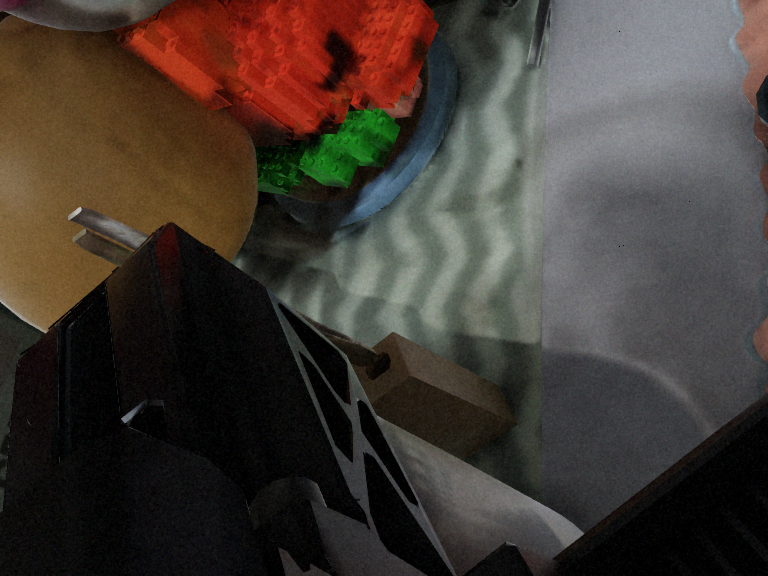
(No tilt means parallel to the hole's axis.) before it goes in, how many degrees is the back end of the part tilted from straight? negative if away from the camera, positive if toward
+12°
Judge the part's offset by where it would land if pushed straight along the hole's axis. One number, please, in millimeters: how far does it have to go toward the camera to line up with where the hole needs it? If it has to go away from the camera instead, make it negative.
+2.1 mm
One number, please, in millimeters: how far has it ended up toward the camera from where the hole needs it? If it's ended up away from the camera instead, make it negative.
-2.1 mm
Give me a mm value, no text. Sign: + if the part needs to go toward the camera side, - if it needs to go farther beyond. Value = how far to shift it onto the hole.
2.1
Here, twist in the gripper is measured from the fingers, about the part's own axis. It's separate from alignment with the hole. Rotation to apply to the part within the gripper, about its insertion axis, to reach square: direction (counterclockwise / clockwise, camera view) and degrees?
counterclockwise, 12°
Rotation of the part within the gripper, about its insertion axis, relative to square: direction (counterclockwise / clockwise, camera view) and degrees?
clockwise, 12°
